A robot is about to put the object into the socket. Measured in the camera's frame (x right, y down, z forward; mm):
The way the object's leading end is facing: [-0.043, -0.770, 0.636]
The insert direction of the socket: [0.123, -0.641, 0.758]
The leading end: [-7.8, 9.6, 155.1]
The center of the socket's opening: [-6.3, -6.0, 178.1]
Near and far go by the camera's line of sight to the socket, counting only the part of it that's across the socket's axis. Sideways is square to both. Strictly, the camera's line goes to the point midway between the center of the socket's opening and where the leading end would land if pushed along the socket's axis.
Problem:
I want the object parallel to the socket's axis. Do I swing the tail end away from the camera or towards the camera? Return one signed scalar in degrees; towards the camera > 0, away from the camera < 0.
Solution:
8
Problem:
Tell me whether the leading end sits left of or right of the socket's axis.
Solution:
Right
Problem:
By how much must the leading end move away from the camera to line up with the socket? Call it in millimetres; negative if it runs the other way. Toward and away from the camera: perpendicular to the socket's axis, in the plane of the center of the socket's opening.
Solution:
3.3
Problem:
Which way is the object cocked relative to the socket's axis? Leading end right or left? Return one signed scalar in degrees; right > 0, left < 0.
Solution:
-11
